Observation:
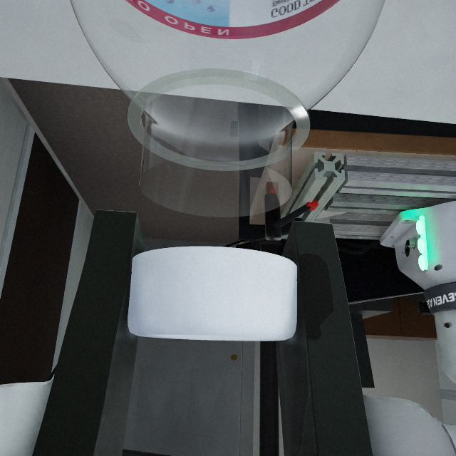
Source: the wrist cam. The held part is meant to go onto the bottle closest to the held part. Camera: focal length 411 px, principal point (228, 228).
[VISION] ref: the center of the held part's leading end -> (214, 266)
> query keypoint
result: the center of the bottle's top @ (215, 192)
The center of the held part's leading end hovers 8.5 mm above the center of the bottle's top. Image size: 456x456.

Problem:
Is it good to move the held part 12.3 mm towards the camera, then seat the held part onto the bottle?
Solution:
Yes. It's already straight, so go ahead.

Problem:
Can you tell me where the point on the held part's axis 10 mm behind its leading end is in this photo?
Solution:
(211, 326)

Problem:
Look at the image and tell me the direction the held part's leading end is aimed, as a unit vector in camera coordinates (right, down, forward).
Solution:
[0.03, -0.96, 0.29]

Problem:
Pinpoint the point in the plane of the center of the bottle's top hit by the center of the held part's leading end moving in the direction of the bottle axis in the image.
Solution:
(216, 219)

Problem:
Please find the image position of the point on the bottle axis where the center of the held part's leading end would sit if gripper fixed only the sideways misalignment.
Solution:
(212, 248)
